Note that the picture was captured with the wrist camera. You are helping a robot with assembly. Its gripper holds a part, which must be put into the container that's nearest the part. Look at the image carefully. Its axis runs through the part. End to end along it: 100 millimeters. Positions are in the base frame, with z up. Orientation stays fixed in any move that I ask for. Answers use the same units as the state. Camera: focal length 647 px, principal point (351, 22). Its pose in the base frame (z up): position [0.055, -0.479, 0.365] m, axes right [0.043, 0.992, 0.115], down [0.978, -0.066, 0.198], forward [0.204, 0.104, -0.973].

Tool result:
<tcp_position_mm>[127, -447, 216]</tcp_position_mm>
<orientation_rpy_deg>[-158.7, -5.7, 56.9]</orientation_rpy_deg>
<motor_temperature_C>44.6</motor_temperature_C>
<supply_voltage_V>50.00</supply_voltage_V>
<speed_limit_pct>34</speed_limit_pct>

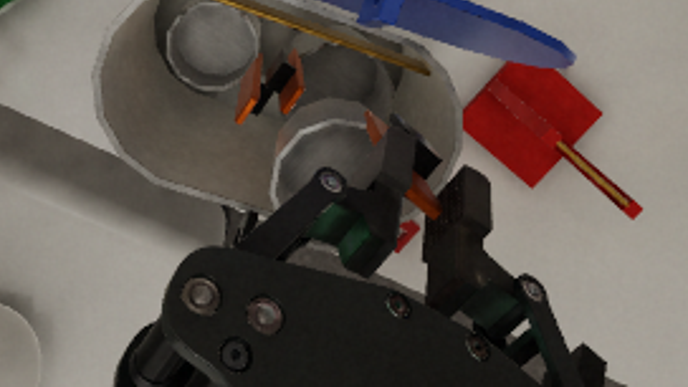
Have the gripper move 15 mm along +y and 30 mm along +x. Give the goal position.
[157, -432, 216]
